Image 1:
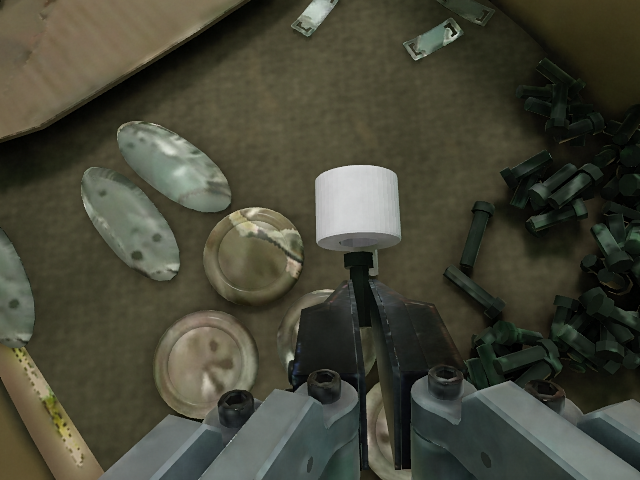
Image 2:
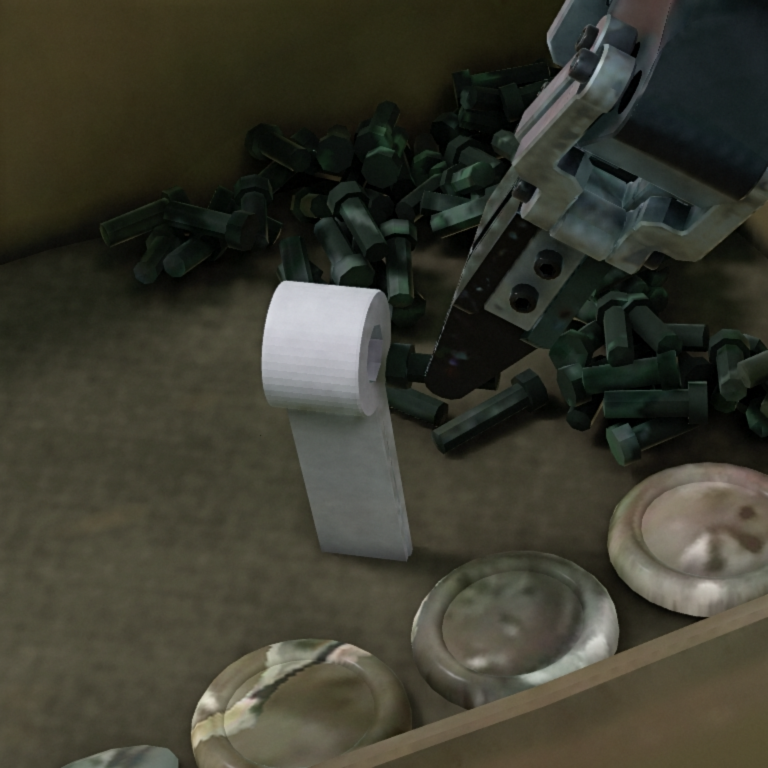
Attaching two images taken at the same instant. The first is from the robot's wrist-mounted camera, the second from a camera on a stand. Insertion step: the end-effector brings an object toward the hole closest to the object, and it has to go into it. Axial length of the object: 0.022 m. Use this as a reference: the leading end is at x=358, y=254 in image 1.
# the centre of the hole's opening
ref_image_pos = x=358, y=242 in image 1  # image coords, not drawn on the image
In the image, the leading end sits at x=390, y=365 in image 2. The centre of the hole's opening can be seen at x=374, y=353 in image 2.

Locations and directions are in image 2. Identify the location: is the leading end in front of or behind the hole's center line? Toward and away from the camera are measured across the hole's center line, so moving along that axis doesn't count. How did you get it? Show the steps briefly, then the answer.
Image 2: leading end at x=390, y=365, hole at x=374, y=353
Image 1: leading end at x=358, y=254, hole at x=358, y=242
Let g be the gap along the axis, d the offset away from image 2's camera, and s the offset downward in image 2
s ≈ 1.9 mm
In image 2 it looks 3.4 mm out along the axis: 0.97 g + 0.24 d = 3.4
In image 1 it looks -0.2 mm across the axis (right is positive): 0.7 d - 0.72 s = -0.2
Solving: g = 3.1 mm, d = 1.7 mm
Answer: behind
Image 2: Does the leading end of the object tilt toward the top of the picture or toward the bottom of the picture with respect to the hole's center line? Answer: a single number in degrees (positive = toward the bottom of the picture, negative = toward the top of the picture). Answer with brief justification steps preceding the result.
Leading end at x=390, y=365
20 mm back along its center line: x=490, y=375
If it were straight, that would be at x=490, y=375
The difference has a component of 0.1 px toward the top of the picture
At about 5.14 px/mm, that's 0.1 / 5.14 = 0.0 mm
Its tail end leans asin(0.0 / 20) = 0° that way
Answer: 0
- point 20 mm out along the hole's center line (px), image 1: x=361, y=310
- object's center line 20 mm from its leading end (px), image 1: x=362, y=322
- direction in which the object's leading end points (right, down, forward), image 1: [-0.03, -0.97, 0.23]
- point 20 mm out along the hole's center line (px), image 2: x=474, y=363
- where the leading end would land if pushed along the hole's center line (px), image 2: x=375, y=363
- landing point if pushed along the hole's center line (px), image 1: x=358, y=244
